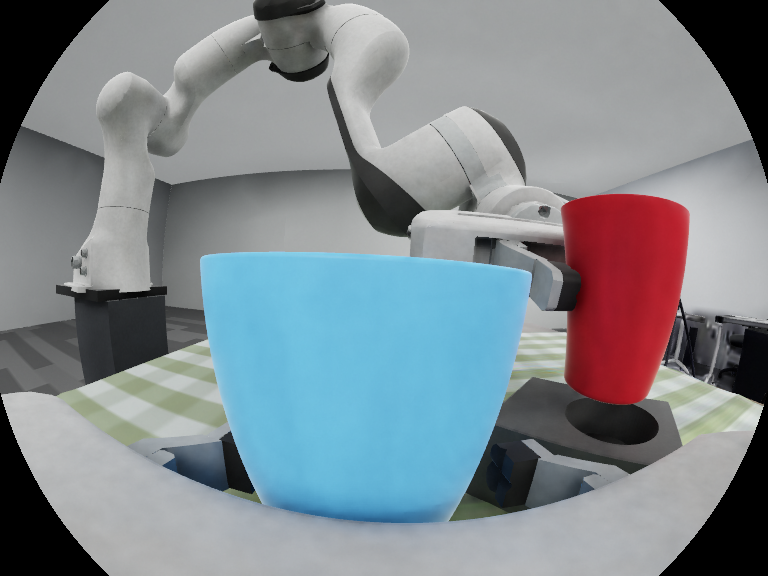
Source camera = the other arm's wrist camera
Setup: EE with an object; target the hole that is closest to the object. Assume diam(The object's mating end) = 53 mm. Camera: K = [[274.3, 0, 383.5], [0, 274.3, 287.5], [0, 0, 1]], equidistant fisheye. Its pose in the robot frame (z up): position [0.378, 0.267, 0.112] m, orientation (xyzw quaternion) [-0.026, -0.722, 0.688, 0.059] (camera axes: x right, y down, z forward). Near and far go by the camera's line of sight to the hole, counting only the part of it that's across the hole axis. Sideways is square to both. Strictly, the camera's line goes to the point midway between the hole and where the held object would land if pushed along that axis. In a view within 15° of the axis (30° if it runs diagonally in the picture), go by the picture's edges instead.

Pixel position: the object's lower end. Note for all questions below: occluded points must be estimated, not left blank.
(605, 384)

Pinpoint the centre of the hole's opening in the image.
(612, 417)

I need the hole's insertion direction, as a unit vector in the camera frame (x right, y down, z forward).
[-0.05, 1.00, 0.05]

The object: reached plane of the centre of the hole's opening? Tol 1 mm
No

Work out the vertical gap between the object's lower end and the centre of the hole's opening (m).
0.0164 m

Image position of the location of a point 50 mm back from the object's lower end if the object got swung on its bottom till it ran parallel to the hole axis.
(620, 280)

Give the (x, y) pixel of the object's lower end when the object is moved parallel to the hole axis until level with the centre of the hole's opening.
(597, 415)

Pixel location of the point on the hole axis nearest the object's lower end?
(621, 387)

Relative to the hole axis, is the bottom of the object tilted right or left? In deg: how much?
Left, 2 degrees

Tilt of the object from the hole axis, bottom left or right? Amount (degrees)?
Left, 2 degrees

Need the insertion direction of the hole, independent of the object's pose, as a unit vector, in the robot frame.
[0.00, 0.00, -1.00]

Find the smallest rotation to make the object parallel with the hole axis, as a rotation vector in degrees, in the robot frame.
[3, -1, 0]

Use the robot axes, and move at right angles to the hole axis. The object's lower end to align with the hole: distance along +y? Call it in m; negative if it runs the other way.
0.0065

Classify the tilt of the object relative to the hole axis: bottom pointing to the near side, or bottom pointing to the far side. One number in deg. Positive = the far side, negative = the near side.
2
